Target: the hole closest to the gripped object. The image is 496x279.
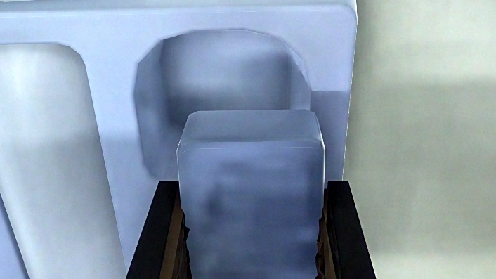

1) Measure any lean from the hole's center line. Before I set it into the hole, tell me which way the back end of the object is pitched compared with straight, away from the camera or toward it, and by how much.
Toward the camera by 11°

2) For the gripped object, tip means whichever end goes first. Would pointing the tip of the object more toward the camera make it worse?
No

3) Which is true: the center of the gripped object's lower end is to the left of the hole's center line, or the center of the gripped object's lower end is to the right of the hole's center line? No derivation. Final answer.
right

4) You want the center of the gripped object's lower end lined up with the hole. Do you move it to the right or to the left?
left

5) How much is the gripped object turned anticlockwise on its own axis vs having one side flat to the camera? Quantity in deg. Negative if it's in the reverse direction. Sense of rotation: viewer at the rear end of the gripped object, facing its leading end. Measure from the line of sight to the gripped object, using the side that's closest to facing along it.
3

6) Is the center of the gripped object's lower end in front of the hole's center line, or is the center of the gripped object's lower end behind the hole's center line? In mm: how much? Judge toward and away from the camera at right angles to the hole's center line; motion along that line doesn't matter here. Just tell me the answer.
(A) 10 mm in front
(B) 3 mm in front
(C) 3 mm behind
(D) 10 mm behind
D

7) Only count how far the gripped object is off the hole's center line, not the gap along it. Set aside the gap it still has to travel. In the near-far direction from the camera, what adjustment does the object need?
Move it nearer the camera.

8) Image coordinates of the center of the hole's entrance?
(223, 124)

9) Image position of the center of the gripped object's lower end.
(253, 175)

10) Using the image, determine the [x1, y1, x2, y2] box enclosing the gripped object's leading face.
[186, 106, 317, 237]

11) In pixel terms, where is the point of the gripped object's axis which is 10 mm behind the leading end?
(252, 197)

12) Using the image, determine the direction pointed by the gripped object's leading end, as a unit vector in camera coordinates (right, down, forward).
[0.05, -0.39, 0.92]

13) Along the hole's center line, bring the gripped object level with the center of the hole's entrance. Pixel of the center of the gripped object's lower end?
(252, 160)

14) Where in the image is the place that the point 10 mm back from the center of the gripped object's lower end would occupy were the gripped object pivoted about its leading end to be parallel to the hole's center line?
(253, 205)
